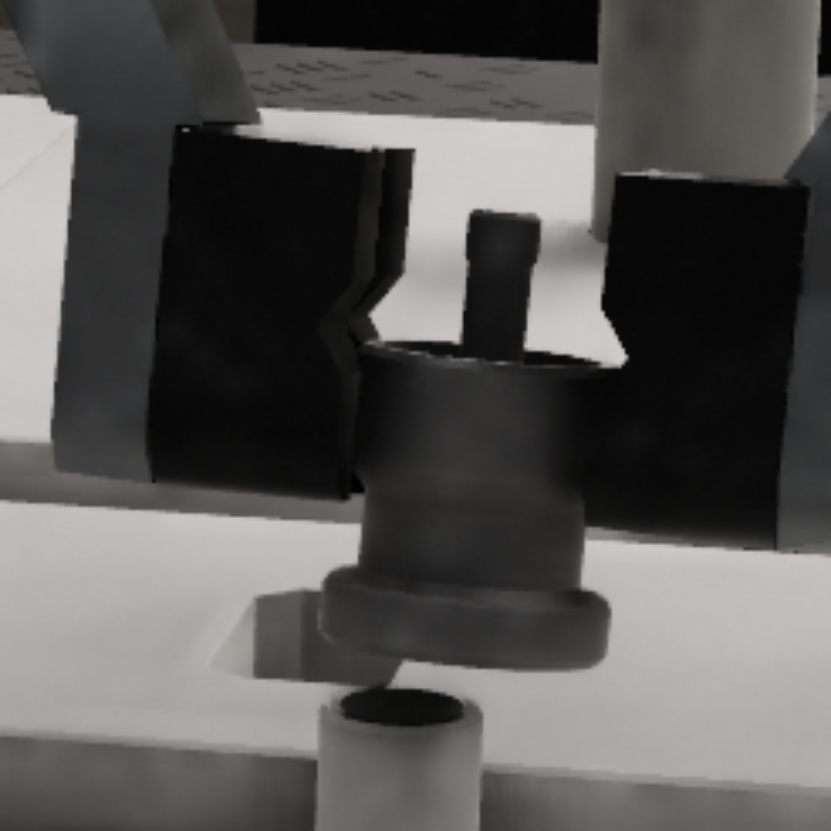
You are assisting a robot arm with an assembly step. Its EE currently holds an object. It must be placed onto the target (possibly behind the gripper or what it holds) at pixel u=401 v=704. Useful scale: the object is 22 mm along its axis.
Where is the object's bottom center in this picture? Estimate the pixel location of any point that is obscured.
x=461, y=650
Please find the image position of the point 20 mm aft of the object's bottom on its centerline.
x=501, y=253
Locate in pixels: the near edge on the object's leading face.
x=462, y=668
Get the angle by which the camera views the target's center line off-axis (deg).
74°
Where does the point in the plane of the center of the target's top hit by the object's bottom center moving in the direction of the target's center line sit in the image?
x=459, y=706
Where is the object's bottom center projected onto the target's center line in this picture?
x=403, y=649
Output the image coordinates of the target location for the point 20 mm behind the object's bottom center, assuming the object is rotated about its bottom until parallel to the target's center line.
x=475, y=260
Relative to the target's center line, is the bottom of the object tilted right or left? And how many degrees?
Left, 4°
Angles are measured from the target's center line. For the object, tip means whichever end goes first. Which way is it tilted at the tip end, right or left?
left
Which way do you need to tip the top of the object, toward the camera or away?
toward
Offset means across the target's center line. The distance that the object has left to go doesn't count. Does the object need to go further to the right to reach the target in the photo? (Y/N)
N
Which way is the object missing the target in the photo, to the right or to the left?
It's missing it to the right.
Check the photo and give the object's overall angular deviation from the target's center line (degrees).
9°
